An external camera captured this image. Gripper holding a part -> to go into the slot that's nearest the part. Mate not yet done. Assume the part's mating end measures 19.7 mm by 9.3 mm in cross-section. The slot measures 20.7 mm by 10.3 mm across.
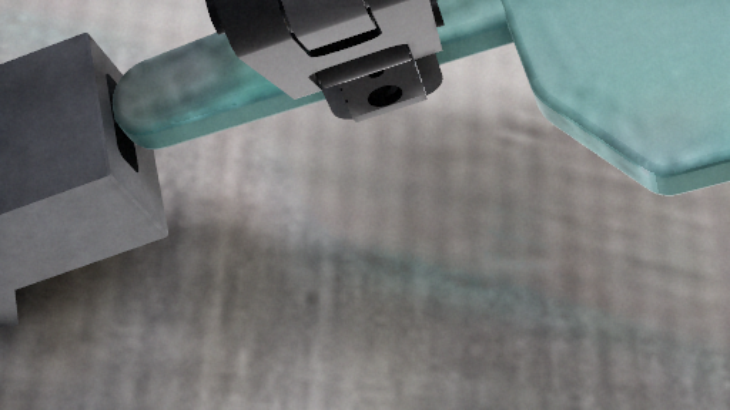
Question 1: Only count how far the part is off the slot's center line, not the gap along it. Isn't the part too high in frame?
Yes
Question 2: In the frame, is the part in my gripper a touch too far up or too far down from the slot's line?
up
